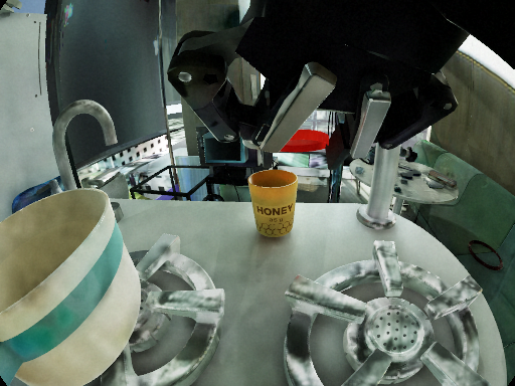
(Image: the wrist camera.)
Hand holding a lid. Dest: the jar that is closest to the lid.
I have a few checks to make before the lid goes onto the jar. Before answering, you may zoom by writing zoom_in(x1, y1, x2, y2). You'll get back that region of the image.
zoom_in(220, 90, 400, 270)
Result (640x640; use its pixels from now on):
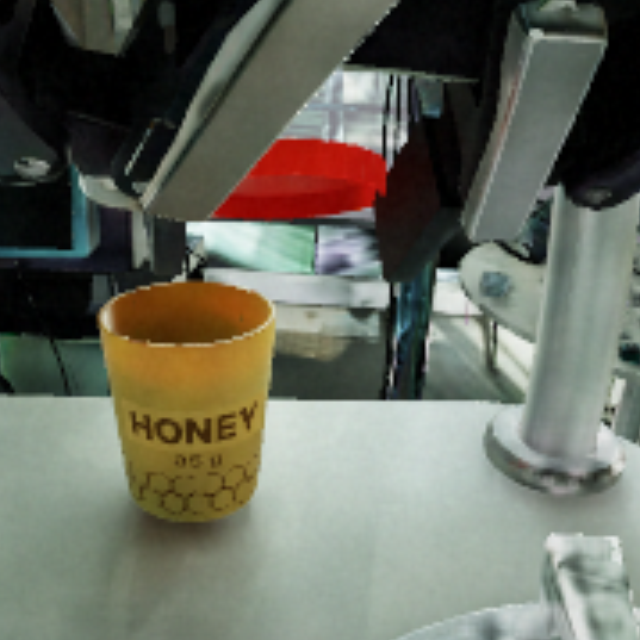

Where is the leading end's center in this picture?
(279, 200)

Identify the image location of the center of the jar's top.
(186, 309)

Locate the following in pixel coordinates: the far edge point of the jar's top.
(190, 279)

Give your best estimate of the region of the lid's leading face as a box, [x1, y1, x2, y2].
[169, 174, 388, 220]

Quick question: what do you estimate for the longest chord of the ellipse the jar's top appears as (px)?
180 px

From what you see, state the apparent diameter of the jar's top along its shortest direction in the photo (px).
66 px

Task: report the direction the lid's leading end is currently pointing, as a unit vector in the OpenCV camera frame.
[0.02, 1.00, 0.00]

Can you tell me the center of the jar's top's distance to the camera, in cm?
19.5 cm

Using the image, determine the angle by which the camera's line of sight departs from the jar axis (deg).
68°

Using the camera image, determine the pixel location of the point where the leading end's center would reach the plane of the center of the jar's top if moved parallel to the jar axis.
(277, 321)

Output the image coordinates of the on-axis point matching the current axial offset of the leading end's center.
(182, 193)

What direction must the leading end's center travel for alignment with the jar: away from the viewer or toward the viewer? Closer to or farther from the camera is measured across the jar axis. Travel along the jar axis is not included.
away

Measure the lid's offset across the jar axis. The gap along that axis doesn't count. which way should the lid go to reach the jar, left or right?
left

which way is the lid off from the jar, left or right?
right

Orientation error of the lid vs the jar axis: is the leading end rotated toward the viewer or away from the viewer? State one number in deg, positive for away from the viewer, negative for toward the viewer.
-25

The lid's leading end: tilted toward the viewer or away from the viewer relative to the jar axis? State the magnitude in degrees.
toward, 25°
